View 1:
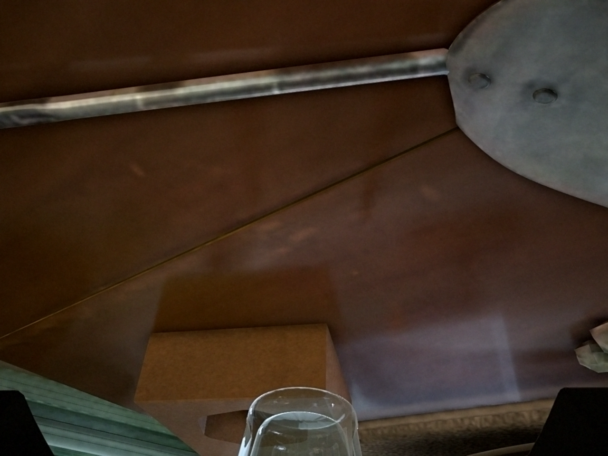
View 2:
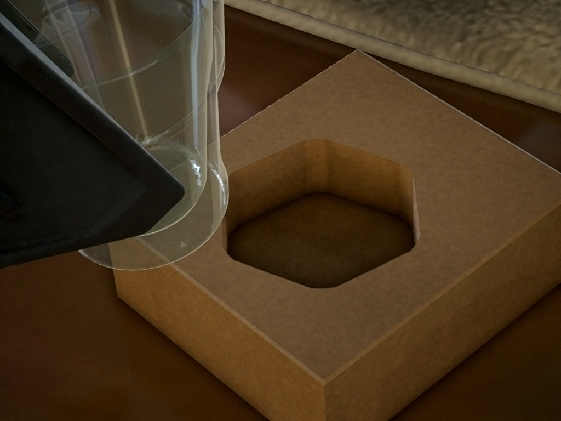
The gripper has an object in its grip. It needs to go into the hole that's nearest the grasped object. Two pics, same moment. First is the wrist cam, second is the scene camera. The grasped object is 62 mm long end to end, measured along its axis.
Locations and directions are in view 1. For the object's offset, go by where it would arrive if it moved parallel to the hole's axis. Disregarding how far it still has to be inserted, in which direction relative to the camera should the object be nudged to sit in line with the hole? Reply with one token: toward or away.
away
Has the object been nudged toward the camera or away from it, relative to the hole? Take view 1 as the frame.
Toward it
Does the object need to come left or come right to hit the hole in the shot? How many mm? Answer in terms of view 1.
Left, 17.1 mm
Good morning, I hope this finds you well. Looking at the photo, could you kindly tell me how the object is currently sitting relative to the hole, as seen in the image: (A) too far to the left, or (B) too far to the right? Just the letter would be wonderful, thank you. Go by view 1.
B
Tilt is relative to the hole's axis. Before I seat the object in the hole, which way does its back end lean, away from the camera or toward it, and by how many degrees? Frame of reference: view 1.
Toward the camera, by 6 degrees.
